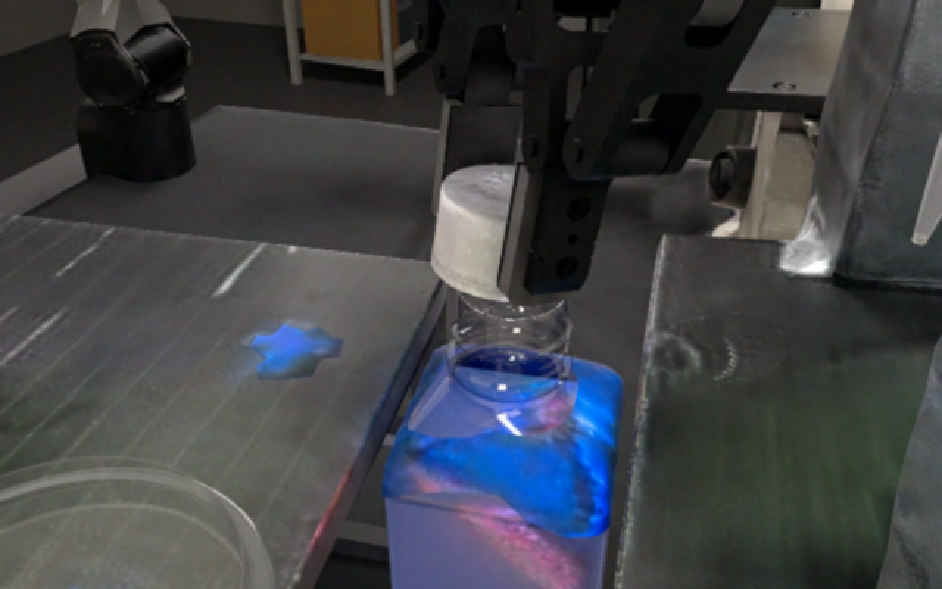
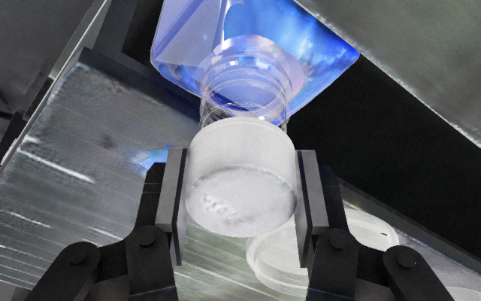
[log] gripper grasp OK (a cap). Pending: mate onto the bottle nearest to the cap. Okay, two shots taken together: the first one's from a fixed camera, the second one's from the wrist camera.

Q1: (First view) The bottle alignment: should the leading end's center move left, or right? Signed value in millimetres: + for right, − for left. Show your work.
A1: Leading end at [502, 265], bottle at [513, 289]
Gap along the axis ≈ 8.8 mm
Pushed straight on, it lands at [501, 292]
Its miss has a component of 11.4 px left
Scale that way ≈ 3.42 px/mm
Offset = 11.4 / 3.42 = 3.3 mm
Final answer: 3.3
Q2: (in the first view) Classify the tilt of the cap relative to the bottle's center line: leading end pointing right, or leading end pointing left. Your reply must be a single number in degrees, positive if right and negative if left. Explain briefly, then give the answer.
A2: Leading end at [502, 265]
20 mm back along its center line: [510, 202]
If it were straight, that would be at [502, 202]
The difference has a component of 7.4 px right
At about 3.64 px/mm, that's 7.4 / 3.64 = 2.0 mm
Its rear end leans asin(2.0 / 20) = 6° that way, so its leading end points left
Final answer: -6
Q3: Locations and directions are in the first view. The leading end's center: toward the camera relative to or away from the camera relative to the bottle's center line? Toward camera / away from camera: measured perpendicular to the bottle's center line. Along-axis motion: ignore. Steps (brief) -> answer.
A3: The first view: leading end at [502, 265], bottle at [513, 289]
The second view: leading end at [241, 157], bottle at [242, 133]
Let g be the gap along the axis, d the offset away from the first view's camera, and s the offset to the right in the first view
s ≈ -3.3 mm
In the first view it looks 6.6 mm out along the axis: 0.86 g + 0.52 d = 6.6
In the second view it looks 0.2 mm across the axis (right is positive): -0.9 d + 0.43 s = 0.2
Solving: g = 8.8 mm, d = -1.8 mm
Final answer: toward
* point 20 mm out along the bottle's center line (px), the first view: [514, 228]
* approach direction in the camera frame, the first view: [0.01, 0.85, 0.52]
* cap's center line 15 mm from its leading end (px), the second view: [241, 187]
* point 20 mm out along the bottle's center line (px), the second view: [240, 174]
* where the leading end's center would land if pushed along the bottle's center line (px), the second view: [242, 140]
